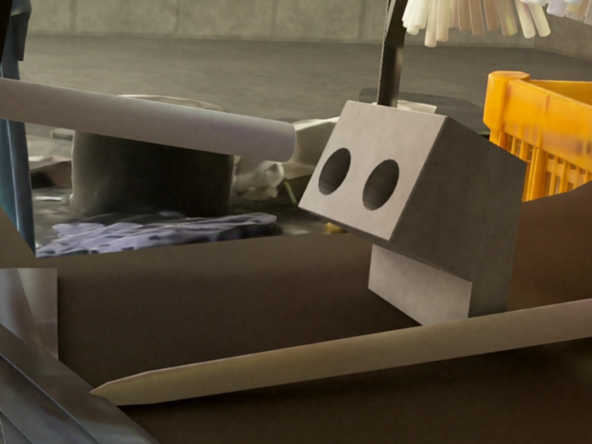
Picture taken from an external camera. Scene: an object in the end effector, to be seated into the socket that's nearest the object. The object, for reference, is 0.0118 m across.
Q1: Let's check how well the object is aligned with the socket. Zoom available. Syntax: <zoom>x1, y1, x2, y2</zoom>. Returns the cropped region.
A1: <zoom>150, 0, 490, 340</zoom>
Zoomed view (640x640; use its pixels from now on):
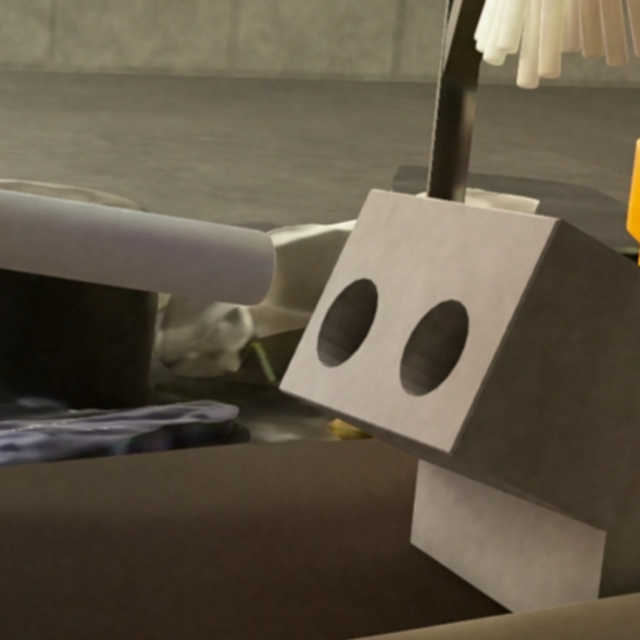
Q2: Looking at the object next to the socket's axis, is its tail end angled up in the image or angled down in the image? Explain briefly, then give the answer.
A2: Leading end at [267, 270]
30 mm back along its center line: [76, 240]
If it were straight, that would be at [103, 185]
The difference has a component of 62.5 px down in the image
At about 6.78 px/mm, that's 62.5 / 6.78 = 9.2 mm
Its tail end leans asin(9.2 / 30) = 18° that way, so its leading end points up in the image
Answer: down
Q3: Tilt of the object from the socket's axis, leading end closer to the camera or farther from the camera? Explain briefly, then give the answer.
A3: If it were straight, the object would be seen about 64° from end-on
It's seen about 73° from end-on
Its tail end leans 73 - 64 = 9° farther from the camera, so its leading end points closer to the camera
Answer: closer
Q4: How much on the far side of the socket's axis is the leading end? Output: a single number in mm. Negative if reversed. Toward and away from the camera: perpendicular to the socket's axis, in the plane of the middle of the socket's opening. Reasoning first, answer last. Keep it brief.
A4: Leading end at [267, 270], socket at [433, 347]
Gap along the axis ≈ 34.0 mm
Pushed straight in, it lands at [434, 358]
Its miss has a component of 6.0 px closer to the camera
Scale that way ≈ 3.2 px/mm
Offset = 6.0 / 3.2 = 1.9 mm
Answer: -1.9
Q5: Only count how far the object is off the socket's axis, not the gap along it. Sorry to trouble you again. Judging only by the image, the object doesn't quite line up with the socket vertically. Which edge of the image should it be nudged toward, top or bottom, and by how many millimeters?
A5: Top, 1.4 mm
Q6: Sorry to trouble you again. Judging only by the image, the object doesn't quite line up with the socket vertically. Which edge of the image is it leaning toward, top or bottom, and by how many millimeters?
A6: Bottom, 1.4 mm
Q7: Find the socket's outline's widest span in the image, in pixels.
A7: 106 px
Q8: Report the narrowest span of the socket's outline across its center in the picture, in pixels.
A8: 55 px
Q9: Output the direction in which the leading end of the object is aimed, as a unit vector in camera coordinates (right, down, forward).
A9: [0.94, 0.13, 0.30]
